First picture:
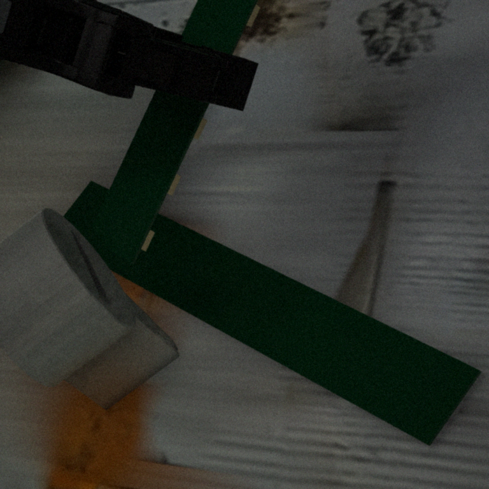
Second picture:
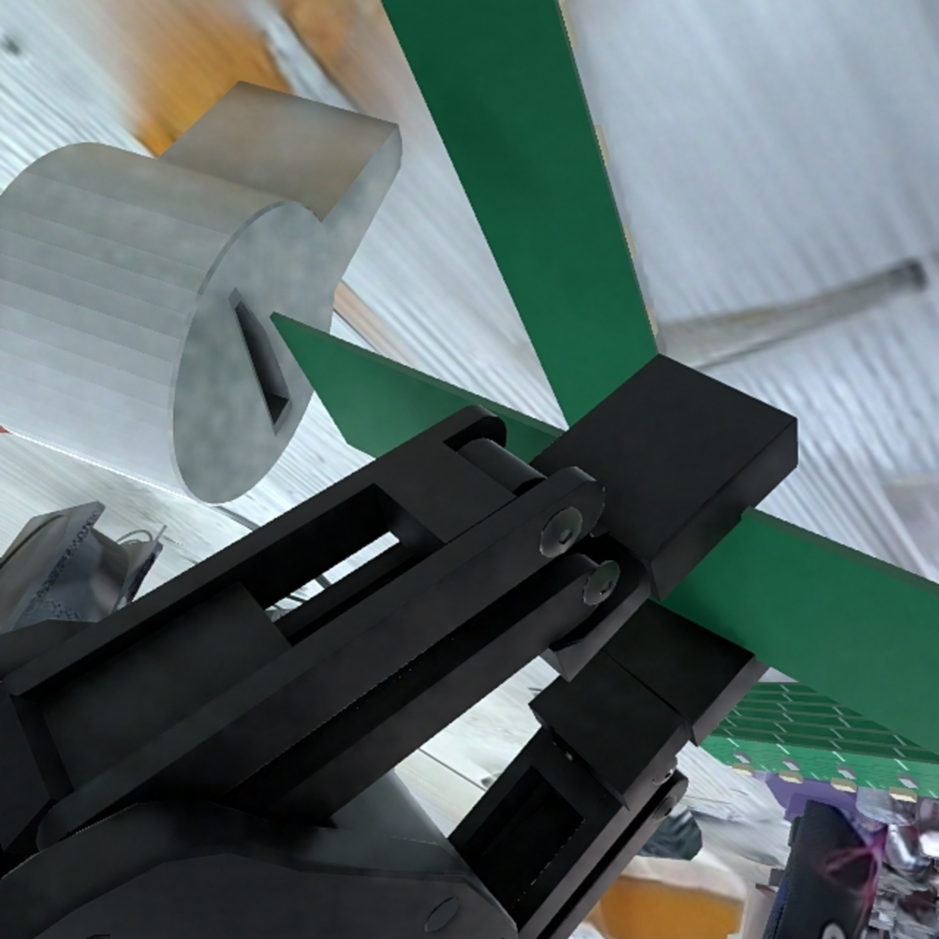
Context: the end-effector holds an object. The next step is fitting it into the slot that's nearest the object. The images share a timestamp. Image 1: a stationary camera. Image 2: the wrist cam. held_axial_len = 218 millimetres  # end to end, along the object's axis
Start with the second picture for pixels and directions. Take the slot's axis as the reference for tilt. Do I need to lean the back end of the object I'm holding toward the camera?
No.
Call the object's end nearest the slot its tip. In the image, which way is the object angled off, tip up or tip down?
Tip up
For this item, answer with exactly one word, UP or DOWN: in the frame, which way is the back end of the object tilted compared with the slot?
DOWN
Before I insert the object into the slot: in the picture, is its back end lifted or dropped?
Dropped
